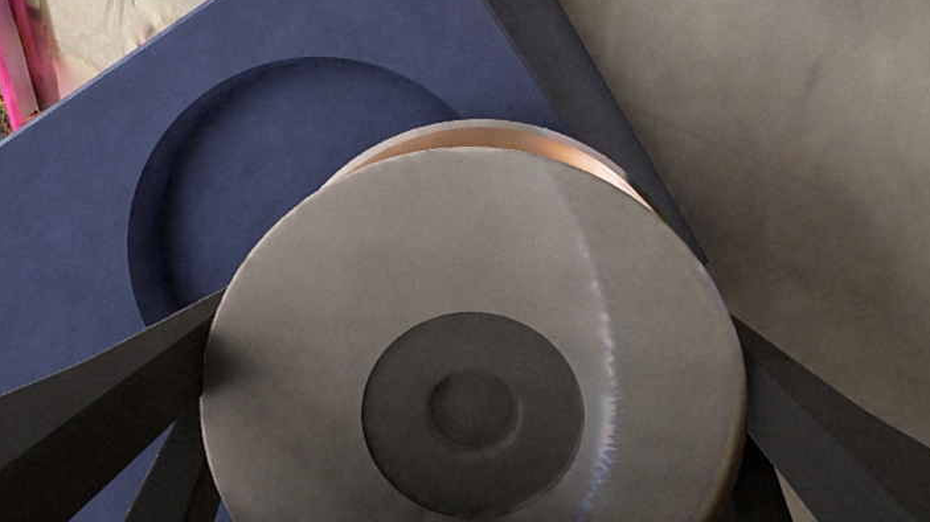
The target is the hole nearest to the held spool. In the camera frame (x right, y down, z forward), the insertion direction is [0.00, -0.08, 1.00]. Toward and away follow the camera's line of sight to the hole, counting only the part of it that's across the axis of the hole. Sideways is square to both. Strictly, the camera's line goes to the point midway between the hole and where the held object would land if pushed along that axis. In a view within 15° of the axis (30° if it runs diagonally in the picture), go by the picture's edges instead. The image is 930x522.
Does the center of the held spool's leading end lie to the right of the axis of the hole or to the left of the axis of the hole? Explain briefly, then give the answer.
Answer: Leading end at [482, 331], hole at [321, 252]
Gap along the axis ≈ 17.1 mm
Pushed straight in, it lands at [485, 300]
Its miss has a component of 167.1 px to the right
Scale that way ≈ 5.46 px/mm
Offset = 167.1 / 5.46 = 30.6 mm
Final answer: Right
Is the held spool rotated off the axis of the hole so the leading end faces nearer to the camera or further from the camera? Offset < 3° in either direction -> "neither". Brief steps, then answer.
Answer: If it were straight, the held spool would be seen about 19° from end-on
It's seen about 24° from end-on
Its tail end leans 24 - 19 = 5° further from the camera, so its leading end points nearer to the camera
Final answer: Nearer
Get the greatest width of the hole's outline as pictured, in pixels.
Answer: 391
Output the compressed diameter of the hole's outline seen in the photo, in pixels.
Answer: 379
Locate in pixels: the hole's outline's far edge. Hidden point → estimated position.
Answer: [234, 418]
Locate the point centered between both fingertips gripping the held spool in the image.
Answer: [481, 328]
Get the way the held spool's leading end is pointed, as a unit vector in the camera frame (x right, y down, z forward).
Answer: [0.02, -0.16, 0.99]
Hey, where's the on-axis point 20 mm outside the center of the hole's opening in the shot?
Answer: [290, 280]
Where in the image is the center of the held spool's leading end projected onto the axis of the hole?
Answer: [295, 276]
